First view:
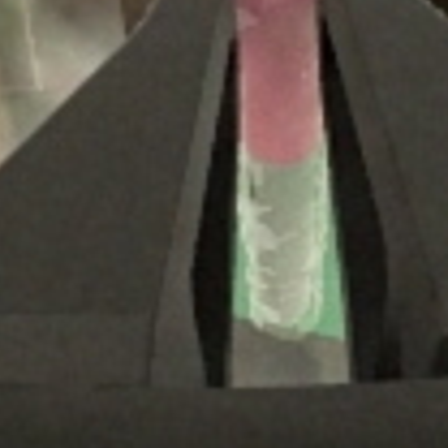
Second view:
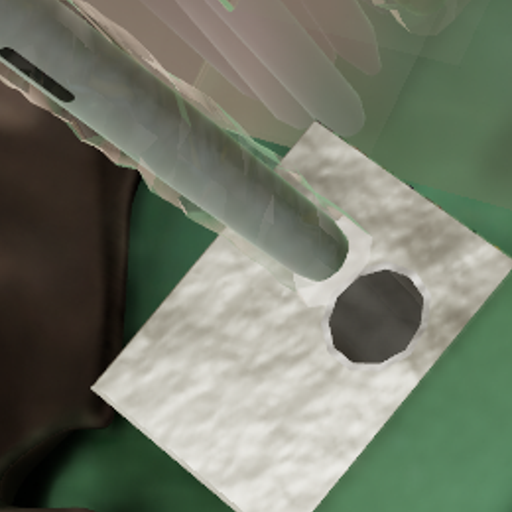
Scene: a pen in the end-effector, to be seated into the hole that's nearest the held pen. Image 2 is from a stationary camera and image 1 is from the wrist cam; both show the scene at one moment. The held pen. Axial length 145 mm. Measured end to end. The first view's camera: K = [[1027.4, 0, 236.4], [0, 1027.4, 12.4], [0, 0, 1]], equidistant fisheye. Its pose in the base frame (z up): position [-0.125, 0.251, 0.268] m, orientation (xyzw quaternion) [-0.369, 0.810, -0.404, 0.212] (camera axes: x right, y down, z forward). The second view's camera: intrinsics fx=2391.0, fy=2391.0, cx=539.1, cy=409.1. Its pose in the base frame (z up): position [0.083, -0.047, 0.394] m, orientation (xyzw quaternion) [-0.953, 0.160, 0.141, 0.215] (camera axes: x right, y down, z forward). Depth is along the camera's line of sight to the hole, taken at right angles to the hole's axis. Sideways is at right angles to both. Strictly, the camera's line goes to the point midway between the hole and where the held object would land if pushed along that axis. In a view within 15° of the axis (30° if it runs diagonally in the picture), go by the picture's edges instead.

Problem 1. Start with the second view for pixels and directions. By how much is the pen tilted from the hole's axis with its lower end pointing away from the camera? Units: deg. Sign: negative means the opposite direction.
-15.6
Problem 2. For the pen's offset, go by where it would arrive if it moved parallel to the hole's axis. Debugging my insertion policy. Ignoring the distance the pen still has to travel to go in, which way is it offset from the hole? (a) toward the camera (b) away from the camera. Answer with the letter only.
a
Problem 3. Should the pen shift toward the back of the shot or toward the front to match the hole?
Toward the back
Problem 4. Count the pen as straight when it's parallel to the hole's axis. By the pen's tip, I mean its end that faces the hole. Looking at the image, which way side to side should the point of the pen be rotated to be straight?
Left
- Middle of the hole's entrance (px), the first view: (288, 377)
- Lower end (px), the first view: (286, 308)
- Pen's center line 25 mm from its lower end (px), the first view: (285, 265)
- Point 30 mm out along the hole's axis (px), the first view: (286, 303)
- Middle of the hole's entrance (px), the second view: (376, 316)
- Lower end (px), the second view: (331, 261)
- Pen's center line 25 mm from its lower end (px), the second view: (229, 183)
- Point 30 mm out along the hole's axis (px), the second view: (301, 241)
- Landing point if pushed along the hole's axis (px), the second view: (390, 320)
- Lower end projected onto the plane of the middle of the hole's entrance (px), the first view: (287, 367)
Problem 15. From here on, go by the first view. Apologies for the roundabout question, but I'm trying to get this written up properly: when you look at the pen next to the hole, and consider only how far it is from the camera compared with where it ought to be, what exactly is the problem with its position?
It's too far from the camera
